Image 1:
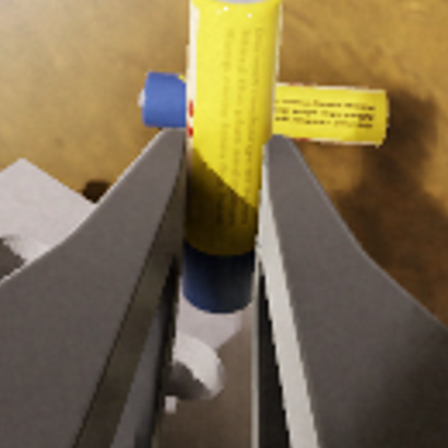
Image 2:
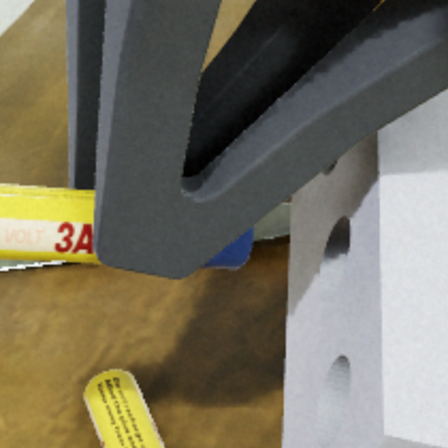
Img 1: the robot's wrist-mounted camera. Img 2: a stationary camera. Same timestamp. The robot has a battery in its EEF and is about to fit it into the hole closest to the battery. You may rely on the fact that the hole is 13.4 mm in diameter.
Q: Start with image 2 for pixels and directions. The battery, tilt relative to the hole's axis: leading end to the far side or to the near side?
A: far side

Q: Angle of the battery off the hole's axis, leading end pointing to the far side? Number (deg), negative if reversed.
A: 17

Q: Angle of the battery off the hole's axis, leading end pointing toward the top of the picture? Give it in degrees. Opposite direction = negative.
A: 9

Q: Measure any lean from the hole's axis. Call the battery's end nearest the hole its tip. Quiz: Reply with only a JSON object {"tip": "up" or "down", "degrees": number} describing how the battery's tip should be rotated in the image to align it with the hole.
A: {"tip": "down", "degrees": 9}
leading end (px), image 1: (219, 296)
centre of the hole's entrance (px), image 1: (180, 364)
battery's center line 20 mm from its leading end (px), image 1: (226, 172)
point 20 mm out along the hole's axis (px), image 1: (234, 267)
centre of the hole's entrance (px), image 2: (334, 258)
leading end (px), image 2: (244, 235)
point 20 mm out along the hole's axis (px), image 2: (209, 227)
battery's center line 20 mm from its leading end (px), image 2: (120, 228)
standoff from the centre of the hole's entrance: 14.5 mm
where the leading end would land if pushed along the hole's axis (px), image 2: (334, 258)
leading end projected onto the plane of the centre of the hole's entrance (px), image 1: (180, 364)

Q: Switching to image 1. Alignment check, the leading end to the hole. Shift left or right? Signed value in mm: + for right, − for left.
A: -0.1
